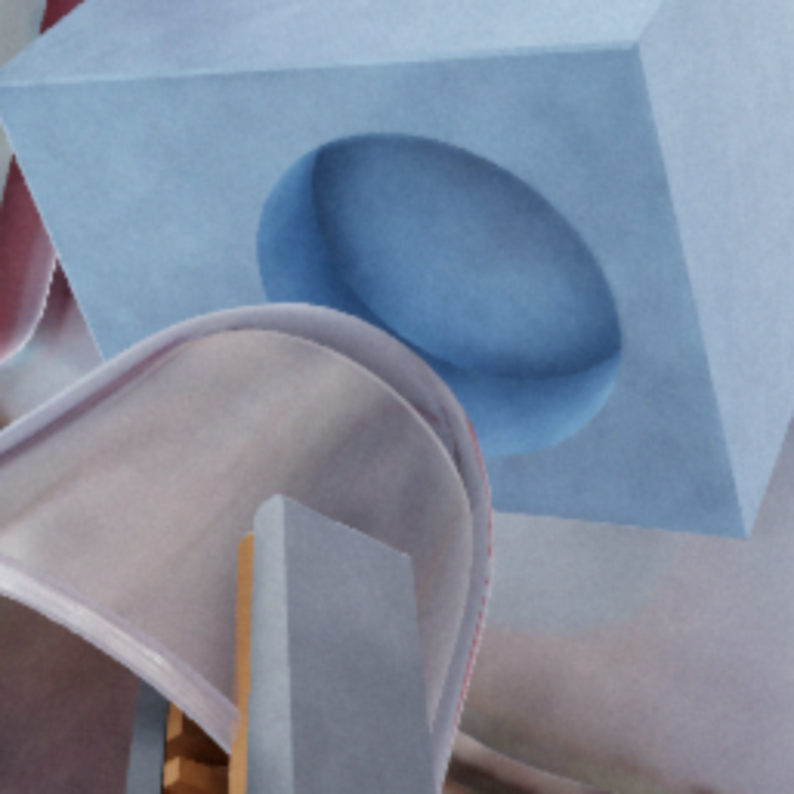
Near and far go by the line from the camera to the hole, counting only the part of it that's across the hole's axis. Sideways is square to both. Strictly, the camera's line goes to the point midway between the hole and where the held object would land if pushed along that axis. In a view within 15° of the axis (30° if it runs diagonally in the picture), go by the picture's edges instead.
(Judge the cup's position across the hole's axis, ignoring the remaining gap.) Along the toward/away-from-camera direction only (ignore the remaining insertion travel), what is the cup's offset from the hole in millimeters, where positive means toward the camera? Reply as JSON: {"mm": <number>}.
{"mm": 5.2}
